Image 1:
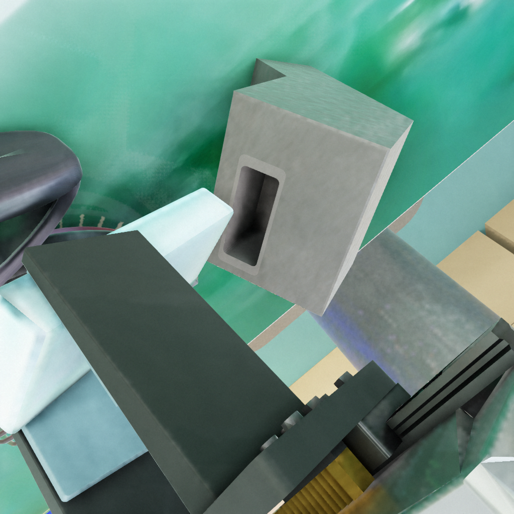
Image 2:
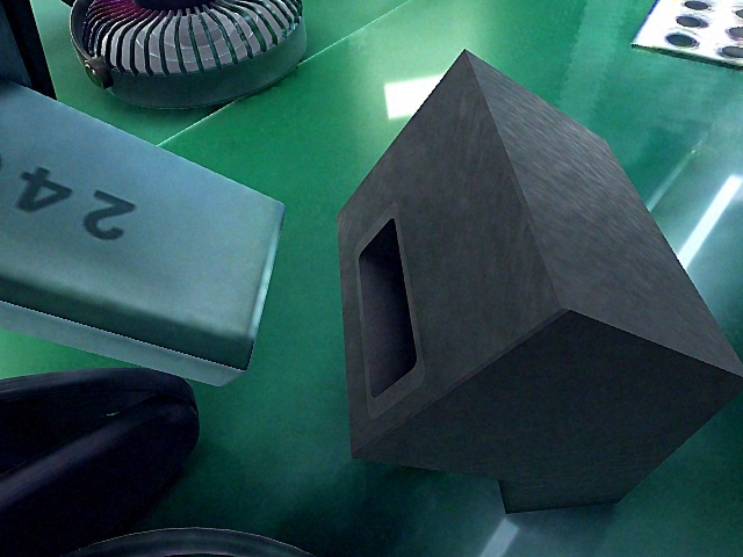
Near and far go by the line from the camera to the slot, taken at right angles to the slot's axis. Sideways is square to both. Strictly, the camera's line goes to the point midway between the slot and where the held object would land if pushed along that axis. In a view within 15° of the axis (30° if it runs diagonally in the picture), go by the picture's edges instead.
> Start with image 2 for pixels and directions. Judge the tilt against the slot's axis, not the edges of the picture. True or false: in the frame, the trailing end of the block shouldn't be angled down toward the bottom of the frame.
False

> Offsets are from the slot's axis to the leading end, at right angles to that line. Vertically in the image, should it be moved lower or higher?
Higher

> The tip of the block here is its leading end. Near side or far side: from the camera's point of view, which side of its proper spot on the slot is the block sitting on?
Far side

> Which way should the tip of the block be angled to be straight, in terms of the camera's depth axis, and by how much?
Away from the camera, 2°

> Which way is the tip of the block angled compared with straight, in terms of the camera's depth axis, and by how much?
Toward the camera, 2°

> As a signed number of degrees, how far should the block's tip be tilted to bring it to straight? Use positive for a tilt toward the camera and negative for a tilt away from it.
-2°
